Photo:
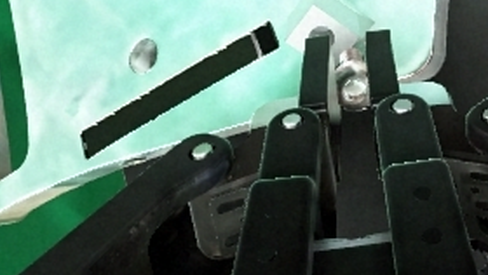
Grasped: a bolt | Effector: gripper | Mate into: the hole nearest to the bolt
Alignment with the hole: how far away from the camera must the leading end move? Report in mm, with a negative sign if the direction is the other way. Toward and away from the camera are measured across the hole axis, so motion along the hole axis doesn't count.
-7.4
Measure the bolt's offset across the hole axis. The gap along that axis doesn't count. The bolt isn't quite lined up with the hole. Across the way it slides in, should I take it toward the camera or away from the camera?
toward
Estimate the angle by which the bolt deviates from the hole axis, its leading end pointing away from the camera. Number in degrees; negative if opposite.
6
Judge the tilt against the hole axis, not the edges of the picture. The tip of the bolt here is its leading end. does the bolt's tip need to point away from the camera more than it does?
no
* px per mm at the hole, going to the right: 3.2
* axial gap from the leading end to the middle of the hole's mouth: 0.7 mm
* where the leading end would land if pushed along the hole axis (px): [351, 58]
